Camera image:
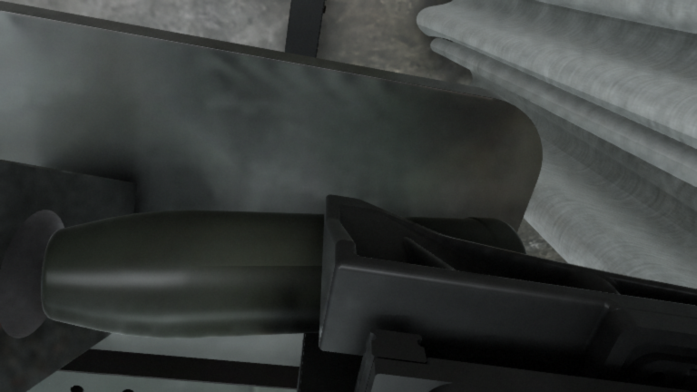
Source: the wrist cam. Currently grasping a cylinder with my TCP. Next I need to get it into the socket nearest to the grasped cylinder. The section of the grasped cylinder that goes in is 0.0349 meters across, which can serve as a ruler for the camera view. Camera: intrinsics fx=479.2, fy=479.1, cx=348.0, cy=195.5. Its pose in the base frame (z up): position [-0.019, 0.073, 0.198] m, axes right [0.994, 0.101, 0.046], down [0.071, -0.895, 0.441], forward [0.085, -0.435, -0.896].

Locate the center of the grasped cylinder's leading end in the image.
[50, 273]
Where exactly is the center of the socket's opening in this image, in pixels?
[36, 272]
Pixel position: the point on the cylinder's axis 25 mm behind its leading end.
[147, 273]
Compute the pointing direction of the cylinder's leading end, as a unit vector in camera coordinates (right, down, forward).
[-0.94, -0.05, -0.33]
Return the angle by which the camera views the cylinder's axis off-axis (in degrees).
78
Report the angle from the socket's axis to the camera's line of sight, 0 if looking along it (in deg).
65
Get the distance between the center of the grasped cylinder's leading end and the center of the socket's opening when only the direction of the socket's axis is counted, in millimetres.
5.8
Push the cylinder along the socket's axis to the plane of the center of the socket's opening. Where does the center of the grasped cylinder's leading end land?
[28, 271]
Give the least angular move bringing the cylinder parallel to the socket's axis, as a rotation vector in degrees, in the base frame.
[-1, -13, 2]
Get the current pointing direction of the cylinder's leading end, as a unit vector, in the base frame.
[-0.97, 0.09, 0.23]
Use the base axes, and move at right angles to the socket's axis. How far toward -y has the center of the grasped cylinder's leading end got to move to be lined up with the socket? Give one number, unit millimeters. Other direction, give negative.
+2.8
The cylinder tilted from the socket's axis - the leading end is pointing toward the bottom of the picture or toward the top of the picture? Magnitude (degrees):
7° down
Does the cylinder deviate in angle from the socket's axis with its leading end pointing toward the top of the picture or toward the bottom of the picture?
Down
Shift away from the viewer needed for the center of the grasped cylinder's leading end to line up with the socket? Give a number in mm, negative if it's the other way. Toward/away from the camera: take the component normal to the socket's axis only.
+4.3
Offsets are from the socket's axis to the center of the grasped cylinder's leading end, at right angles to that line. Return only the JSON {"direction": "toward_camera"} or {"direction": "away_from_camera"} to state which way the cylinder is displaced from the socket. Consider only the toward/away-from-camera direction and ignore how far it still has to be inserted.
{"direction": "toward_camera"}
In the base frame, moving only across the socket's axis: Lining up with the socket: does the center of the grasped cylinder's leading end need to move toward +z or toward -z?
-z
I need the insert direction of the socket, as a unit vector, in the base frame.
[-1.00, 0.06, 0.00]
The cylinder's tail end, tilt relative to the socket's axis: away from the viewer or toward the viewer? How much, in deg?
12° away
